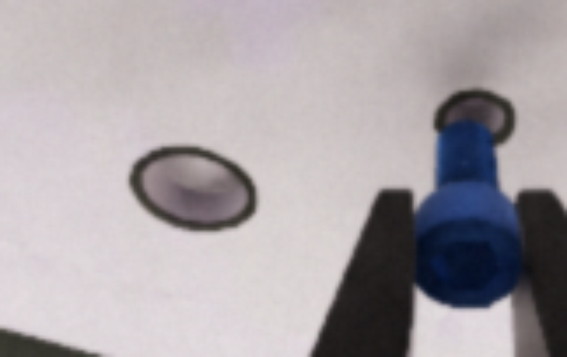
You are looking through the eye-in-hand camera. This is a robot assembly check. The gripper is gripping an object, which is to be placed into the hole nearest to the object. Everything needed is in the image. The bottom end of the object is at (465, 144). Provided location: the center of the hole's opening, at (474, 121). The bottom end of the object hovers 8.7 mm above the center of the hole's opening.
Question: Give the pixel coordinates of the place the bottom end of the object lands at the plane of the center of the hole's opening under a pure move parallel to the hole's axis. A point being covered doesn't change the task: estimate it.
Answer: (464, 102)
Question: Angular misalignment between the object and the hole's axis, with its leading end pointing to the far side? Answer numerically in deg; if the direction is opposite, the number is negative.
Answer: 16
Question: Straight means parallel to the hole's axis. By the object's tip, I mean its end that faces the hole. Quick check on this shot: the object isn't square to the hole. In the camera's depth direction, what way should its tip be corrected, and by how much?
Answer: Toward the camera, 16°
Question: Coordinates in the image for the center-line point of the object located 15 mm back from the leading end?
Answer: (466, 202)
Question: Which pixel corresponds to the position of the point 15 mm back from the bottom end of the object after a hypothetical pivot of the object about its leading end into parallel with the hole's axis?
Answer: (466, 228)
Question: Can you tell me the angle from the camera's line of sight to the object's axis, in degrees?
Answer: 29
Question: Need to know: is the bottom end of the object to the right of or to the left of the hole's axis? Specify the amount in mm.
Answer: 1 mm left
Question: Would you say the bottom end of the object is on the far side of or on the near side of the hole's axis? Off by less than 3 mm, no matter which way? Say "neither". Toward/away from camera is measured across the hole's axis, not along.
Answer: near side
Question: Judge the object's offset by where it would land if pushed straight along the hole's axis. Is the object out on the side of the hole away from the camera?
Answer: No
